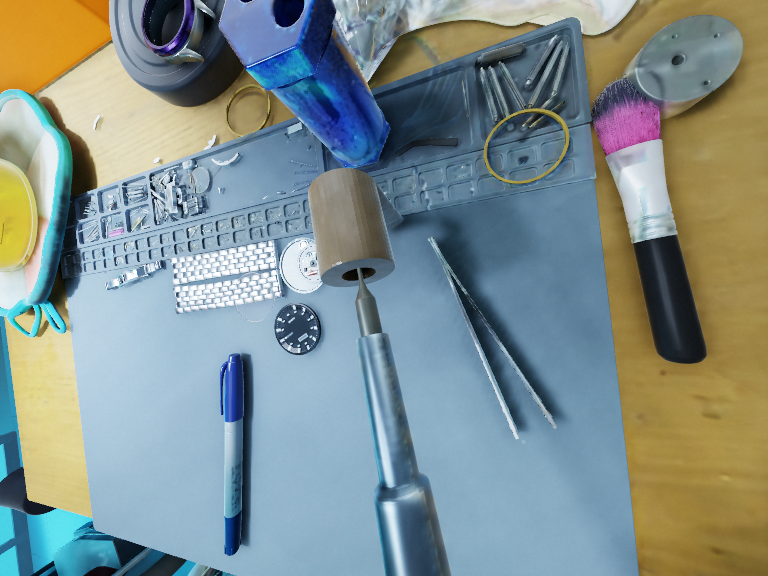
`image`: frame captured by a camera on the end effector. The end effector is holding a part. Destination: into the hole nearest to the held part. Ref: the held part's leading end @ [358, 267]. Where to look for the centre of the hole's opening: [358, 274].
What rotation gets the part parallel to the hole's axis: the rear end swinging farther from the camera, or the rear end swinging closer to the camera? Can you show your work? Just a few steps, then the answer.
Leading end at [358, 267]
50 mm back along its center line: [405, 508]
If it were straight, that would be at [403, 495]
The difference has a component of 15.4 px closer to the camera
At about 3.23 px/mm, that's 15.4 / 3.23 = 4.8 mm
Its rear end leans asin(4.8 / 50) = 6° that way, so its leading end points farther from the camera
So: farther
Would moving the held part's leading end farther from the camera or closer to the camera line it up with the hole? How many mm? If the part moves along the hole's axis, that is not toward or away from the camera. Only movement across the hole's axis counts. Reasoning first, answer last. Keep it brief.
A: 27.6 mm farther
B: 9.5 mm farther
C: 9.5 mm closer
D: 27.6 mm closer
Leading end at [358, 267], hole at [358, 274]
Gap along the axis ≈ 1.7 mm
Pushed straight in, it lands at [357, 262]
Its miss has a component of 12.5 px closer to the camera
Scale that way ≈ 1.31 px/mm
Offset = 12.5 / 1.31 = 9.5 mm
So: B
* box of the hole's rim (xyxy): [341, 267, 375, 280]
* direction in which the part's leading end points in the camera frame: [-0.21, -0.91, 0.36]
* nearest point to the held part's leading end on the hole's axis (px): [360, 279]
